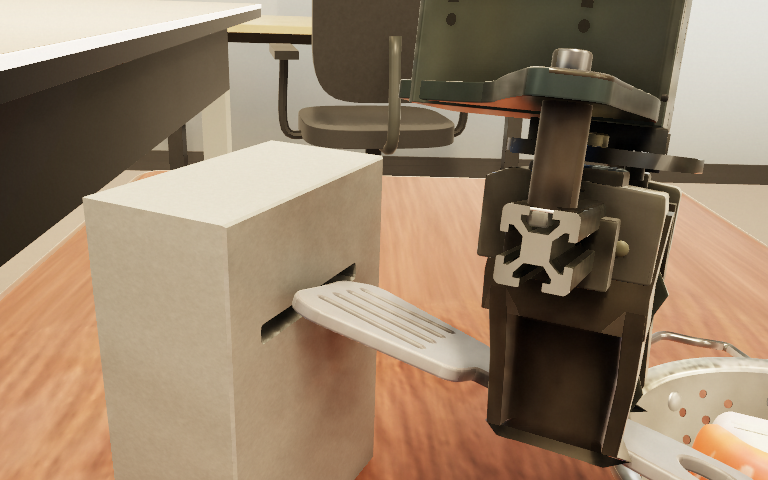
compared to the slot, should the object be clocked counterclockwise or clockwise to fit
counterclockwise
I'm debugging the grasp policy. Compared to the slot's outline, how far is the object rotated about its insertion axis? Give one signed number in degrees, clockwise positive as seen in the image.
17°
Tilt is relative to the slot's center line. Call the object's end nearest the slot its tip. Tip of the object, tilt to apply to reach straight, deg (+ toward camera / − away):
-4°
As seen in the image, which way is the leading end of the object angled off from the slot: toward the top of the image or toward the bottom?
top
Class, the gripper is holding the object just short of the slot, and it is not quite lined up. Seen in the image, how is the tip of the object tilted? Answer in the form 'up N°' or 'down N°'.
up 12°
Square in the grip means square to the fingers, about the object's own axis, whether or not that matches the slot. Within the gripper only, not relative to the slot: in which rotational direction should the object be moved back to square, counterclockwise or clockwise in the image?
Counterclockwise
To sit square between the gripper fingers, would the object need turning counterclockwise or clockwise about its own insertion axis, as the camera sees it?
Counterclockwise
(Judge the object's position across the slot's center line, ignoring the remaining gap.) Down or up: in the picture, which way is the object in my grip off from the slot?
up
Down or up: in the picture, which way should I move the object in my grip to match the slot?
down
